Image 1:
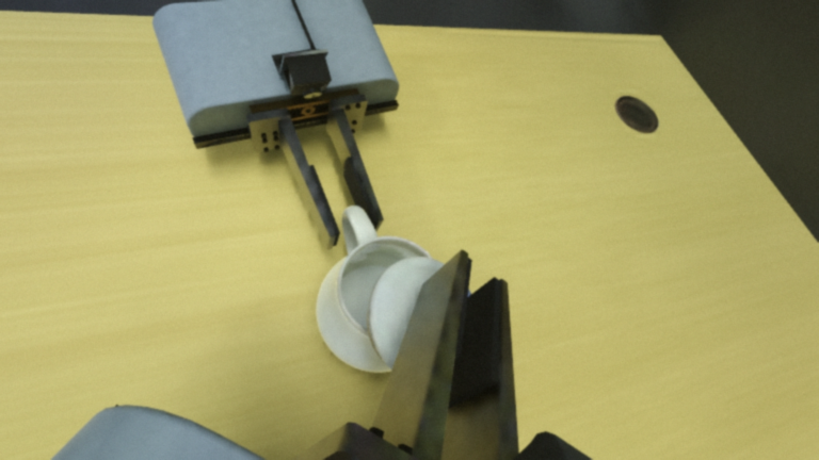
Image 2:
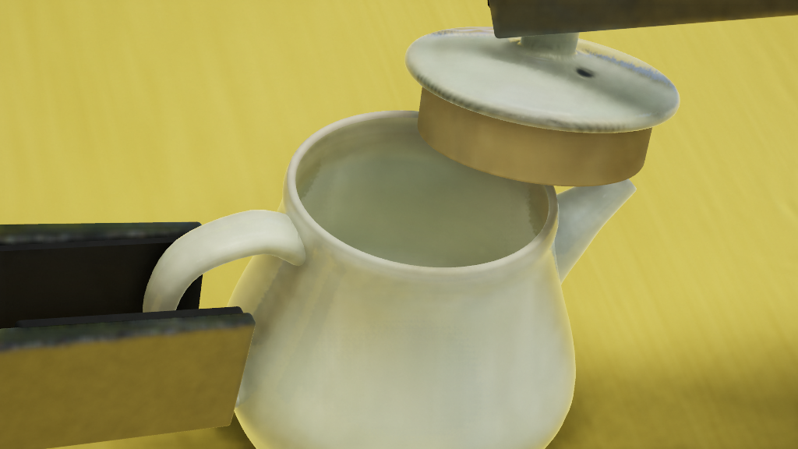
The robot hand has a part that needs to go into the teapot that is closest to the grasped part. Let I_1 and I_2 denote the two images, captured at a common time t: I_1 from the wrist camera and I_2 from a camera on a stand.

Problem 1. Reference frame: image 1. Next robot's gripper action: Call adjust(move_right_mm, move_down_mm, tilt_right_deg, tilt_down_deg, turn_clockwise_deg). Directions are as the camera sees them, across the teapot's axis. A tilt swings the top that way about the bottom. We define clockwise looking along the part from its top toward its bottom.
adjust(-9.6, -23.1, -15, -1, 0)
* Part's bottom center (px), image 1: (412, 322)
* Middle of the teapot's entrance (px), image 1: (392, 284)
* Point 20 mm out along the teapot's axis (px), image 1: (399, 272)
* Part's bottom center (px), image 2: (530, 143)
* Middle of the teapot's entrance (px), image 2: (423, 187)
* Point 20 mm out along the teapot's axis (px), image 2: (434, 114)
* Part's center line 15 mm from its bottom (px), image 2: (541, 81)
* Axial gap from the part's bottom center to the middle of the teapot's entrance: 9 mm
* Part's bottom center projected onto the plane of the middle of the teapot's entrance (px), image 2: (524, 175)
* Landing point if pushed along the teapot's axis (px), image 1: (408, 325)

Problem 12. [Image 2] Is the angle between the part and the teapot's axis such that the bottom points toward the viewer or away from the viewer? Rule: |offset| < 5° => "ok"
Toward

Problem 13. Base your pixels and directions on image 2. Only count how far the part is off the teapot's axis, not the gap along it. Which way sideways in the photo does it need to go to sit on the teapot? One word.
left
